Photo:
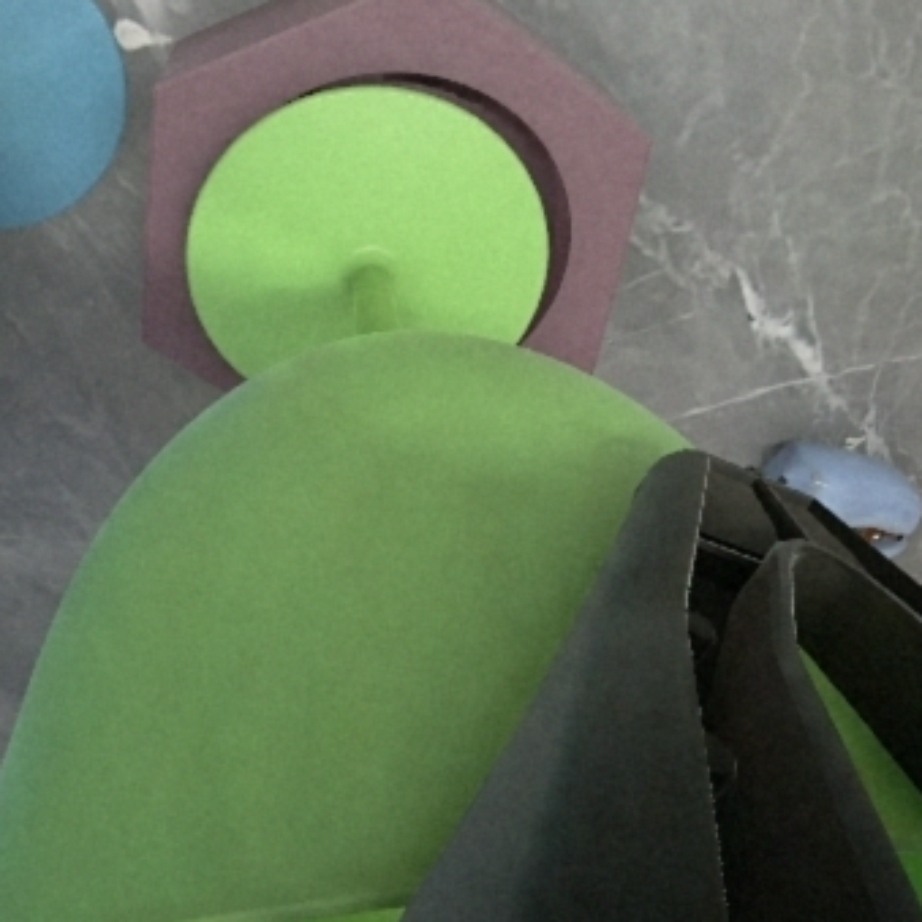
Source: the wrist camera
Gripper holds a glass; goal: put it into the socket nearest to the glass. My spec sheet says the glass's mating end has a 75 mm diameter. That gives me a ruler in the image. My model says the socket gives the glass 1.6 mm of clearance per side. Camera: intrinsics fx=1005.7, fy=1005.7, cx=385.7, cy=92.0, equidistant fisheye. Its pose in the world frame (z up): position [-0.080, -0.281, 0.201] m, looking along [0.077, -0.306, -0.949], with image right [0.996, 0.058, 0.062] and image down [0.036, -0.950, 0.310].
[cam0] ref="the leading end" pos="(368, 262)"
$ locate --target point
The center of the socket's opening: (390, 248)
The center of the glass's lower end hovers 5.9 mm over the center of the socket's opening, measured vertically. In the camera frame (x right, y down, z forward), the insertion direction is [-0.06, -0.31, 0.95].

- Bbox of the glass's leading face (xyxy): [186, 85, 546, 415]
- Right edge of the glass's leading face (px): (546, 237)
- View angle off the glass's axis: 24°
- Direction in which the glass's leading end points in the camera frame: [-0.07, -0.24, 0.97]
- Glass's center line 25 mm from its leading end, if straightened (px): (374, 324)
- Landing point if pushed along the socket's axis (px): (367, 249)

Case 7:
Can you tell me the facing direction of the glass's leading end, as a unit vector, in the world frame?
[0.00, -0.08, -1.00]

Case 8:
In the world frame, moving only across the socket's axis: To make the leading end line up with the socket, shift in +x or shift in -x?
+x

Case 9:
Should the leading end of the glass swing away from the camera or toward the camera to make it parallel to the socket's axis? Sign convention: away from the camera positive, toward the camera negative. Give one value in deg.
-4

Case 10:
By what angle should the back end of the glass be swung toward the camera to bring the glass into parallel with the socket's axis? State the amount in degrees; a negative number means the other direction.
-4

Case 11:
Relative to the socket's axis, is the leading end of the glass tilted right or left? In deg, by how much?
Left, 1°

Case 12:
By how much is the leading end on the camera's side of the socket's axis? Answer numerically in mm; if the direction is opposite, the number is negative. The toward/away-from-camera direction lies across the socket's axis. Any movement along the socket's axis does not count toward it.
1

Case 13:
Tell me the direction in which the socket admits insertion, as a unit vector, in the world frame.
[0.00, 0.00, -1.00]

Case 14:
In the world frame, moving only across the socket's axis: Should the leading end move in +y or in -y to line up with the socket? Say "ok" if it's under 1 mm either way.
ok
